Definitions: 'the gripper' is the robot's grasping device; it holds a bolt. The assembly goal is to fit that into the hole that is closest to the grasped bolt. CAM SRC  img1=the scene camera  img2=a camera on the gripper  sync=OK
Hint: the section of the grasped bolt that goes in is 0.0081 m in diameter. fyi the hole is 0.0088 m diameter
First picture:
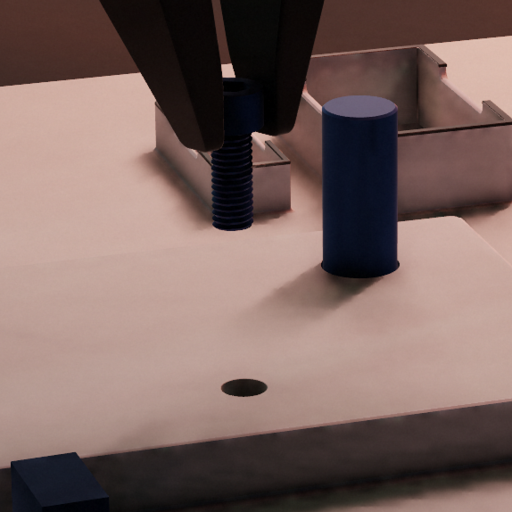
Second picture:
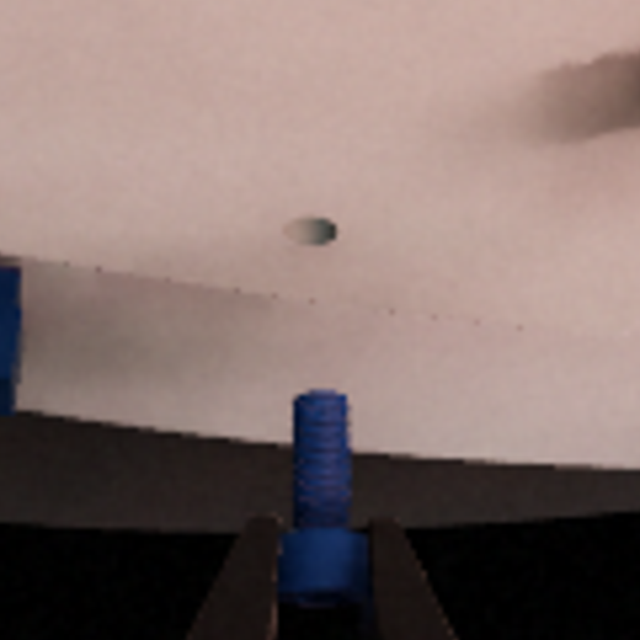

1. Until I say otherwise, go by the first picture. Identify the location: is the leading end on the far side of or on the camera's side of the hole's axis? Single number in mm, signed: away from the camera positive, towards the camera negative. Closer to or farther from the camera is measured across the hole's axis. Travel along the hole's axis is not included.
5.5

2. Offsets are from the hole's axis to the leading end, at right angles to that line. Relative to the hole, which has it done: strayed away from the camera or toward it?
away

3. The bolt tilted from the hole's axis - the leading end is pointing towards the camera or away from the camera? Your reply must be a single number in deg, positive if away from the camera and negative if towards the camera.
0
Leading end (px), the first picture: [233, 224]
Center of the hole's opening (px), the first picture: [244, 387]
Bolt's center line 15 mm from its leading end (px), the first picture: [231, 152]
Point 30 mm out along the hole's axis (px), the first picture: [242, 244]
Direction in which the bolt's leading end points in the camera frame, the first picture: [0.00, 0.93, 0.36]
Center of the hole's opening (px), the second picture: [309, 232]
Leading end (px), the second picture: [321, 401]
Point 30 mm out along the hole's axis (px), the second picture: [310, 402]
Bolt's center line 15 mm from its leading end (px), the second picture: [321, 502]
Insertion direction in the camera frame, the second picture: [0.01, -0.80, 0.60]
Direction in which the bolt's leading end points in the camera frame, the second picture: [0.01, -0.80, 0.60]
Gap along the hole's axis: 32.1 mm
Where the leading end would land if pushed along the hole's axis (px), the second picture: [319, 213]
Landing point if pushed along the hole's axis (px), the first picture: [235, 376]
